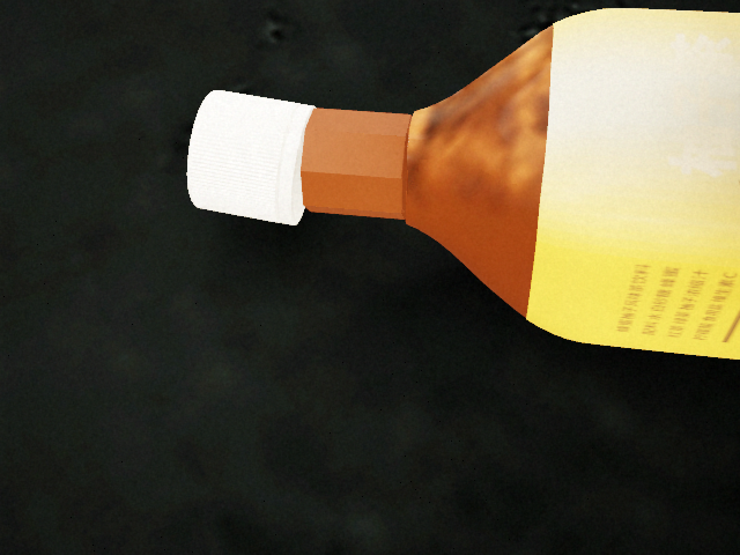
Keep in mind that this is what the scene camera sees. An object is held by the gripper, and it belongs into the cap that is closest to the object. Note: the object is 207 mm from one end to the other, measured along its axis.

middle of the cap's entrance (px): [305, 166]
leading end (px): [312, 160]
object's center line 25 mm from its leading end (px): [423, 168]
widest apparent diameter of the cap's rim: 103 px
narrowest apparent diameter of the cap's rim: 17 px
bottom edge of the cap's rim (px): [296, 217]
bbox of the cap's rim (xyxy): [293, 115, 316, 217]
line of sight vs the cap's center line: 81°
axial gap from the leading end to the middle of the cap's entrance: 4 mm
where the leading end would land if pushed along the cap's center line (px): [293, 157]
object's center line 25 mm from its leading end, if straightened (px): [422, 179]
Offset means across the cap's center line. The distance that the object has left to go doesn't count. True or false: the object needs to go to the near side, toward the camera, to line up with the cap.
False
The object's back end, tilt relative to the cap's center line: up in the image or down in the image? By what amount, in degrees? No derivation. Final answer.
5° up
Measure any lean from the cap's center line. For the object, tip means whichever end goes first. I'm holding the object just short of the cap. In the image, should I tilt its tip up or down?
Up
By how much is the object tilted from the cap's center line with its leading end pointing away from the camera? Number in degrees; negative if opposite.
+3
